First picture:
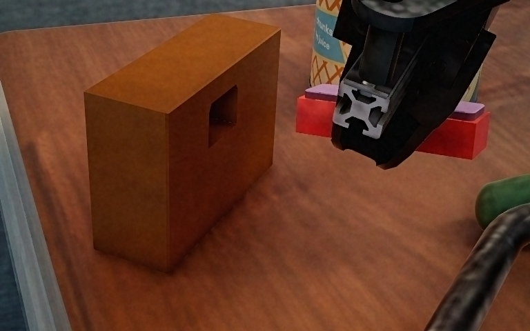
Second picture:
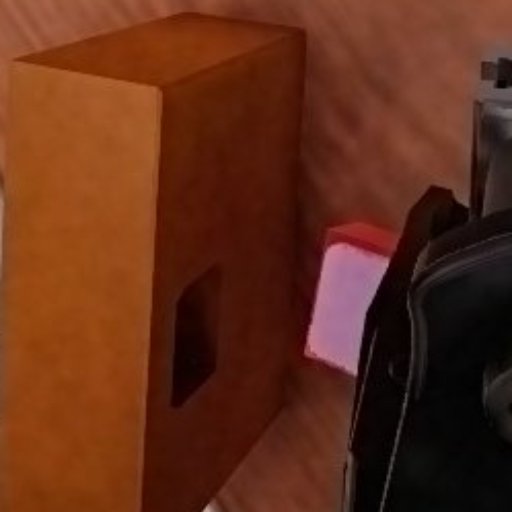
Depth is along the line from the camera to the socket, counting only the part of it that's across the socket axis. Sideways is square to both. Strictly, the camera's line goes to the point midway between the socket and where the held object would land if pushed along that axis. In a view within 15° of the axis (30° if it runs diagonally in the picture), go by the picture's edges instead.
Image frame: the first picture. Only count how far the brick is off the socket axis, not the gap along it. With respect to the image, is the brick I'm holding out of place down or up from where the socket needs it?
up

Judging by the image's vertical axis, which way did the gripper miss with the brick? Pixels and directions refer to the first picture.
Up

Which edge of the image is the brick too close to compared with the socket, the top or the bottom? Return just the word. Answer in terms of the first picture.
top

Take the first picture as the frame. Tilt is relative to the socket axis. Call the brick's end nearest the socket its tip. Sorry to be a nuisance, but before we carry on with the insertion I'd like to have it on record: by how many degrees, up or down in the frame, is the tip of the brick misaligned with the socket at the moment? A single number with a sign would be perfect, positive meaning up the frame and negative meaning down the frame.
-5°

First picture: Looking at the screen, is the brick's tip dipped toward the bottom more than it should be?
Yes

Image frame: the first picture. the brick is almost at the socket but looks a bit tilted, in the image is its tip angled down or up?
its tip is angled down.

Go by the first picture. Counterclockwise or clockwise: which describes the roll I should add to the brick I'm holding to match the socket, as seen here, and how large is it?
Counterclockwise, 13°.

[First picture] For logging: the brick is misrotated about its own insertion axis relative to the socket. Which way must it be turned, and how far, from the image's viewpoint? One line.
counterclockwise 13 degrees

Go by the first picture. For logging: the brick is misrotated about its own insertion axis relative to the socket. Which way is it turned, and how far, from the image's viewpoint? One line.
clockwise 13 degrees

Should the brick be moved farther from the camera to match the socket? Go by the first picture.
No

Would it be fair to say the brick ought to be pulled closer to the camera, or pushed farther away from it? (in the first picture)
pulled

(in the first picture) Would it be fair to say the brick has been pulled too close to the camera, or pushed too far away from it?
pushed

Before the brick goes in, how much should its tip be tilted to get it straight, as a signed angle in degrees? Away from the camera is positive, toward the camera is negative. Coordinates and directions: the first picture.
-5°

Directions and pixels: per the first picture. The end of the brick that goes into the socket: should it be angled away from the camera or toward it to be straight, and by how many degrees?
Toward the camera, 5°

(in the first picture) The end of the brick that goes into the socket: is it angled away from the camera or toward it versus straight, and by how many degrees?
Away from the camera, 5°
